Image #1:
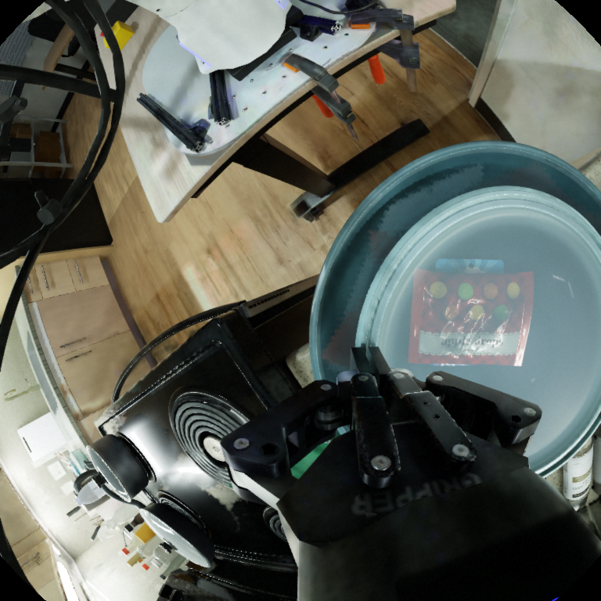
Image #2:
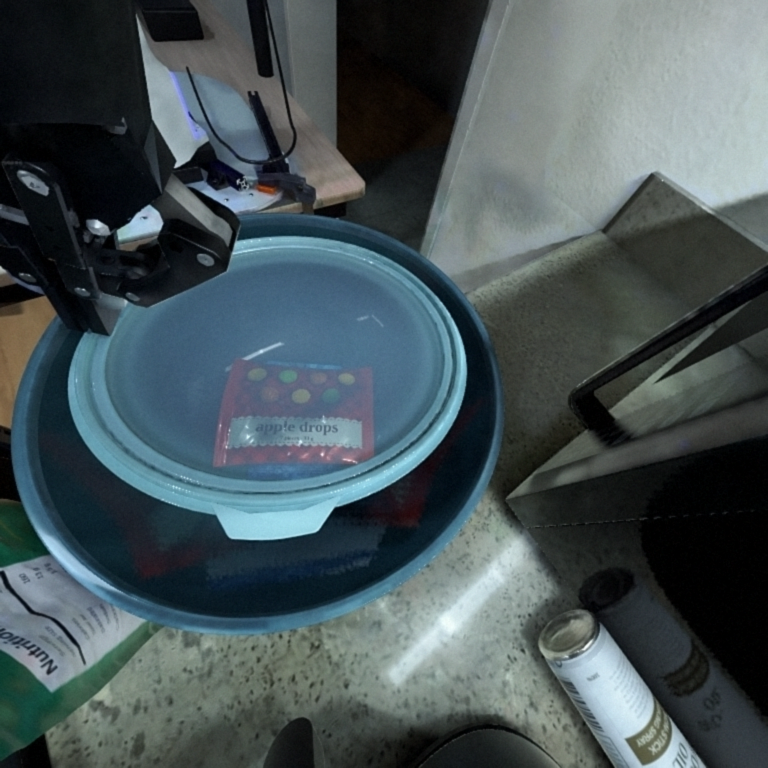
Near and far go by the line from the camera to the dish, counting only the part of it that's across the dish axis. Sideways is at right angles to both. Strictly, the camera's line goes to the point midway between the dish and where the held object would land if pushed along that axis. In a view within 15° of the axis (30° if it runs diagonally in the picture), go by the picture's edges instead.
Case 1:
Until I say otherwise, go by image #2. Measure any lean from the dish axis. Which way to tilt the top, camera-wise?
Toward the camera.
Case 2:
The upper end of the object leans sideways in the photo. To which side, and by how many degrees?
Right, 3°
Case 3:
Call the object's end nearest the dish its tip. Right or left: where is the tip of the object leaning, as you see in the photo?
left
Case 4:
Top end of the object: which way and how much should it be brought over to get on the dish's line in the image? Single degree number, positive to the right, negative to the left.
-3°
